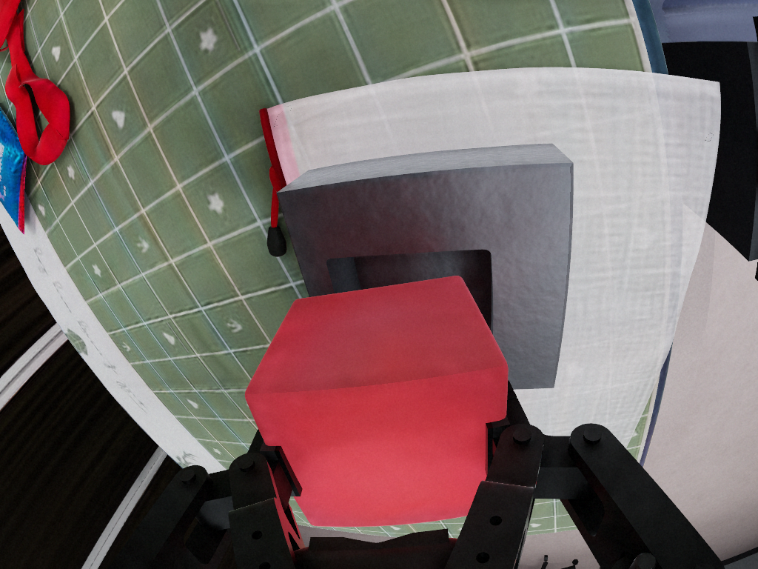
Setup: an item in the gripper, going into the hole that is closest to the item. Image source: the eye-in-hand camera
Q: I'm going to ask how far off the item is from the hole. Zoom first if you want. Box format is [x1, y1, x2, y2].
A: [210, 120, 620, 530]
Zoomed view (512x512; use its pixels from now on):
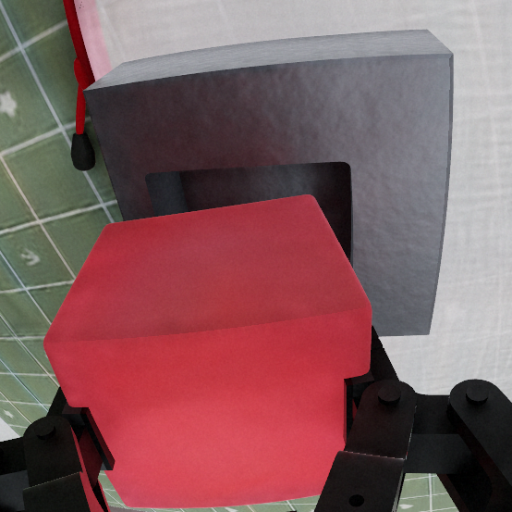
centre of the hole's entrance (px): (255, 251)
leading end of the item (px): (222, 294)
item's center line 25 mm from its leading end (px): (222, 337)
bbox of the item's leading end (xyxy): [103, 191, 323, 373]
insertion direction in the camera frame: [0.22, -0.53, 0.82]
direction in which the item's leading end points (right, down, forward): [0.02, -0.38, 0.93]
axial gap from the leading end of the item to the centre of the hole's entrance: 25.8 mm
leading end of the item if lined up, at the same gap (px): (245, 294)
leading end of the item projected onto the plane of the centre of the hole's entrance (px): (235, 251)
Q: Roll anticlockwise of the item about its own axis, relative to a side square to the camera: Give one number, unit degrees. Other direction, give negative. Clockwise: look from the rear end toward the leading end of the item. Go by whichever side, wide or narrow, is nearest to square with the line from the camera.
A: 8.5
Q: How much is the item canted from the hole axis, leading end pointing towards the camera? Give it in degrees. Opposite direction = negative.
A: -12.9
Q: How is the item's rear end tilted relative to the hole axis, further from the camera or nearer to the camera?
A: nearer
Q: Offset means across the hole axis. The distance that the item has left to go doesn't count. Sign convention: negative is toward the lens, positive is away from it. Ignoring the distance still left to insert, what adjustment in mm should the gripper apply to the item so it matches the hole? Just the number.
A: -3.1
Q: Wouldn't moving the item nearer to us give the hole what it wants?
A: Yes
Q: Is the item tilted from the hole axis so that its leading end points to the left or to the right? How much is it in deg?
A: left, 9.7°
